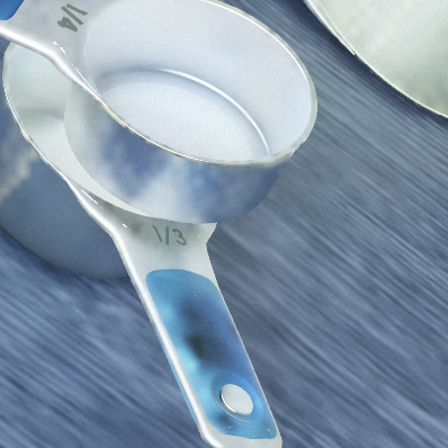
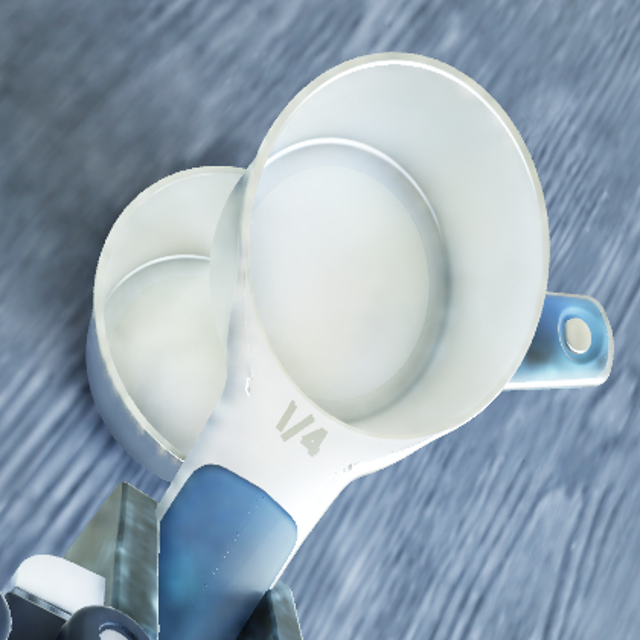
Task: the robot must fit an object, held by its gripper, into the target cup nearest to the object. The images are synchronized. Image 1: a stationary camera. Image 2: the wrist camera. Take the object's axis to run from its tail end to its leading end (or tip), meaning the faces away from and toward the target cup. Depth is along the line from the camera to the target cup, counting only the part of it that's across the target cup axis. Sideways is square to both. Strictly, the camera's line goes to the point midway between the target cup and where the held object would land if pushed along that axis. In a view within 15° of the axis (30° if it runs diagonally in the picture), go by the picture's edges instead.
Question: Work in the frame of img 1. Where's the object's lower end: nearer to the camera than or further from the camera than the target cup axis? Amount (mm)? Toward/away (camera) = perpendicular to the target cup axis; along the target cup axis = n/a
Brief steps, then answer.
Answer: Img 1: leading end at (168,146), target cup at (116,119)
Img 2: leading end at (335,288), target cup at (254,327)
Let g be the gap along the axis, d the offset away from img 1's camera, and s the offset to the right in img 1
s ≈ 14.1 mm
In img 1 it looks 2.9 mm out along the axis: 0.83 g + 0.56 d - 0.01 s = 2.9
In img 2 it looks 5.0 mm across the axis (down is positive): -0.99 d - 0.12 s = 5.0
Solving: g = 8.2 mm, d = -6.8 mm
Final answer: 6.8 mm nearer

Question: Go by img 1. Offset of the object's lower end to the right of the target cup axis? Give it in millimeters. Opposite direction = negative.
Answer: 14.1

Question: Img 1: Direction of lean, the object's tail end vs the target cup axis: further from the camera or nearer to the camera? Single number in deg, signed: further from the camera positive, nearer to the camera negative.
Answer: -8

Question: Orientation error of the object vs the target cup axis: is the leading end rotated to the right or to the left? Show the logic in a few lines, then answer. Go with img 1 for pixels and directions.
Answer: Leading end at (168,146)
20 mm back along its center line: (193,88)
If it were straight, that would be at (212,93)
The difference has a component of 17.7 px to the left
At about 4.11 px/mm, that's 17.7 / 4.11 = 4.3 mm
Its tail end leans asin(4.3 / 20) = 12° that way, so its leading end points to the right
Final answer: right
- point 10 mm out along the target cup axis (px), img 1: (137,94)
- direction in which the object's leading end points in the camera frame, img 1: [-0.30, 0.70, 0.64]
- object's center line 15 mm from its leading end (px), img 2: (375,272)
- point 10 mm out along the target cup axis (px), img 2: (277,306)
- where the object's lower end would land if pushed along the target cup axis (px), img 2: (314,305)
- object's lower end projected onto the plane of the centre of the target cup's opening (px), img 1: (151,167)
